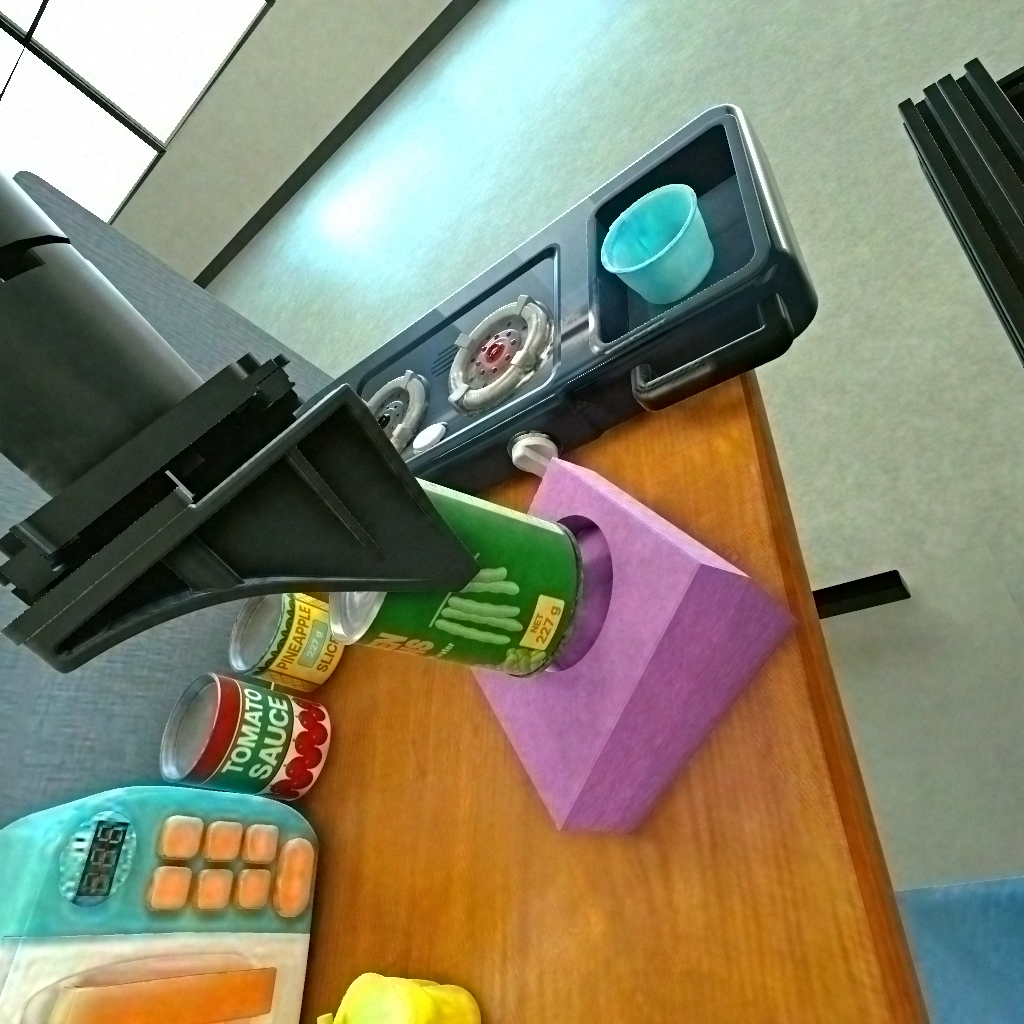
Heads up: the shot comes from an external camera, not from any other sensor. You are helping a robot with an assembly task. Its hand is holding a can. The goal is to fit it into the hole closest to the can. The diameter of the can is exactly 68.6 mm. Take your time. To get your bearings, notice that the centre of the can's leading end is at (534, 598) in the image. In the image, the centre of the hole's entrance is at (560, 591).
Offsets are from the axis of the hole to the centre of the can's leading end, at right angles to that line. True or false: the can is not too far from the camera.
True
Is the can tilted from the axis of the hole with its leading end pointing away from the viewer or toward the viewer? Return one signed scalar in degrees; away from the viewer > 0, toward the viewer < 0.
-1
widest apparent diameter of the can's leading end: 160 px
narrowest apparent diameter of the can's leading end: 84 px
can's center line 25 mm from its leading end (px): (485, 585)
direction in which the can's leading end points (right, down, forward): [0.84, 0.28, 0.46]
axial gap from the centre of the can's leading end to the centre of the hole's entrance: 13.9 mm
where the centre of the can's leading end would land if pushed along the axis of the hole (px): (560, 603)
